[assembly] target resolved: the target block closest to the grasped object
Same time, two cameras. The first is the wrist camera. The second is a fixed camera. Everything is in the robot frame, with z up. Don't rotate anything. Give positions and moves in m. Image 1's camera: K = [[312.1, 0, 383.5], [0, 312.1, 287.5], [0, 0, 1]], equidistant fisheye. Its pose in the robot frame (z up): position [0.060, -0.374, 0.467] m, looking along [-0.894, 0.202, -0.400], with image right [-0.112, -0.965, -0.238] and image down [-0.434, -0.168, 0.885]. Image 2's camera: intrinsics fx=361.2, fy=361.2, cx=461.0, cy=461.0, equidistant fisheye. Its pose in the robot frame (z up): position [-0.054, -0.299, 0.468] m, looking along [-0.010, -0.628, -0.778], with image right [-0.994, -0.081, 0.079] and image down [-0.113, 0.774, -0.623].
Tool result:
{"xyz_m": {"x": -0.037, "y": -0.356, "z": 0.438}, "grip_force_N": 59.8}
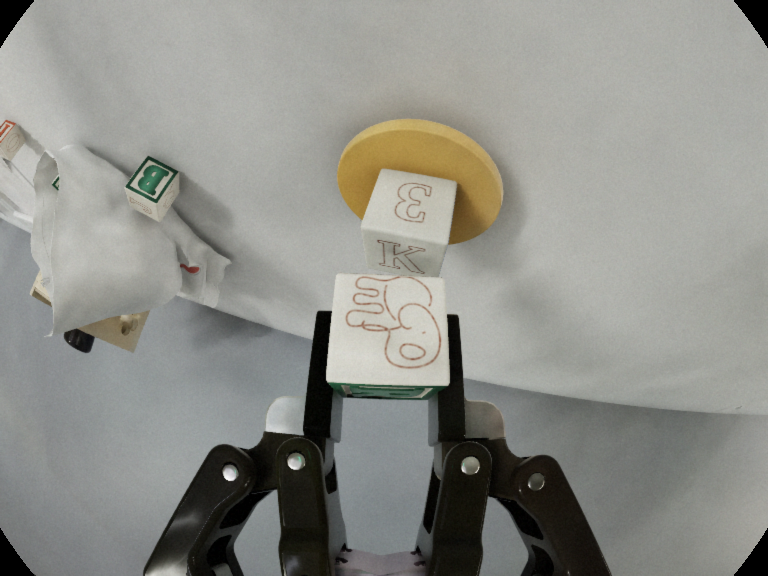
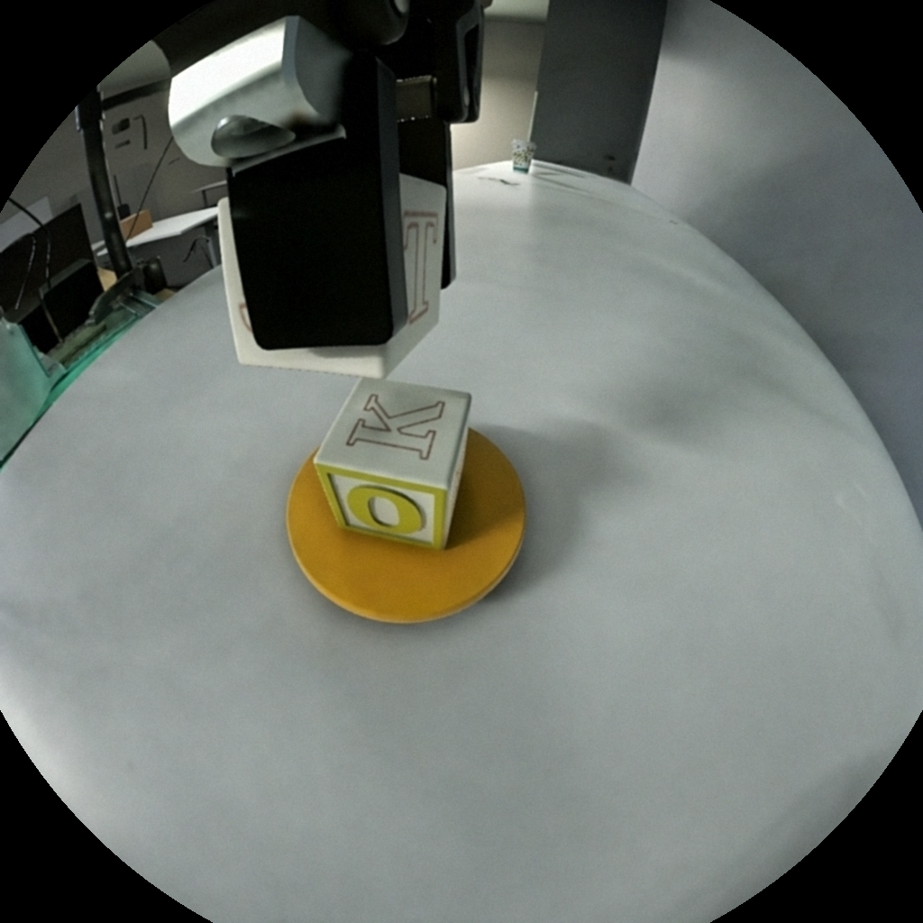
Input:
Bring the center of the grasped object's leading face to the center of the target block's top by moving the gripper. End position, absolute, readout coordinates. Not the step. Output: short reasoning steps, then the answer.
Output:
Now at {"x": -0.037, "y": -0.356, "z": 0.438}
Move by {"x": -0.010, "y": 0.001, "z": -0.021}
x: -0.037 - 0.010 = -0.047
y: -0.356 + 0.001 = -0.355
z: 0.438 - 0.021 = 0.417
Answer: {"x": -0.047, "y": -0.355, "z": 0.417}

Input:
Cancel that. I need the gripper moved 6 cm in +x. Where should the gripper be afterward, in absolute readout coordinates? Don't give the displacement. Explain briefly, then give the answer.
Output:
Now at {"x": -0.037, "y": -0.356, "z": 0.438}
Move by {"x": 0.060, "y": 0.000, "z": 0.000}
x: -0.037 + 0.060 = 0.023
y: -0.356 + 0.000 = -0.356
z: 0.438 + 0.000 = 0.438
Answer: {"x": 0.023, "y": -0.356, "z": 0.438}

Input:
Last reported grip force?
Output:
59.8 N
